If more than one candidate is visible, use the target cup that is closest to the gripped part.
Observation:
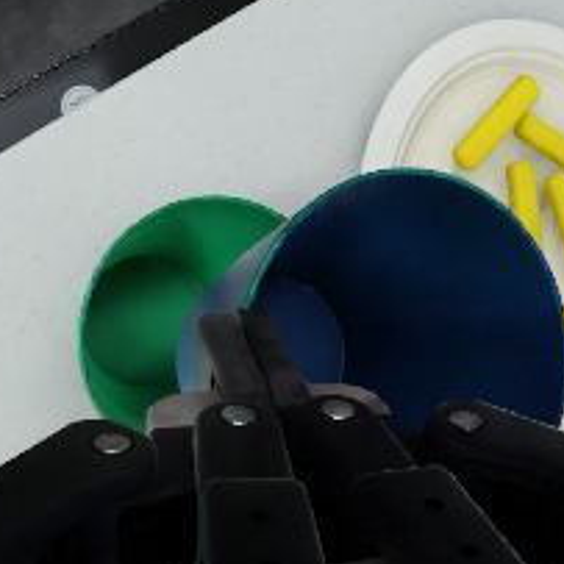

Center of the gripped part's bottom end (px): (263, 359)
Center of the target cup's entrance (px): (218, 337)
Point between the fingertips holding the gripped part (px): (231, 359)
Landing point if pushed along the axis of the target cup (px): (258, 357)
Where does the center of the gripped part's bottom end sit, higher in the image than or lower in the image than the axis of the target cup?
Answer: Lower
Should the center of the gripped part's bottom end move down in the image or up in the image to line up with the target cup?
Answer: Up
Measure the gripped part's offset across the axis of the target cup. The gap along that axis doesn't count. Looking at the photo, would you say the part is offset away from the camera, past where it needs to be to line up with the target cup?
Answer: Yes
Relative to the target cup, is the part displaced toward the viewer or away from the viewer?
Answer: Away from the viewer
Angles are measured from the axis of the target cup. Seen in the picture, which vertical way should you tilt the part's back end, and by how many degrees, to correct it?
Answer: Down, 4°
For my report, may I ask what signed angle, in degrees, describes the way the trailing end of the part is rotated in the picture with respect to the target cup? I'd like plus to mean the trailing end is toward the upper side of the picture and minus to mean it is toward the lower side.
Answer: +4°
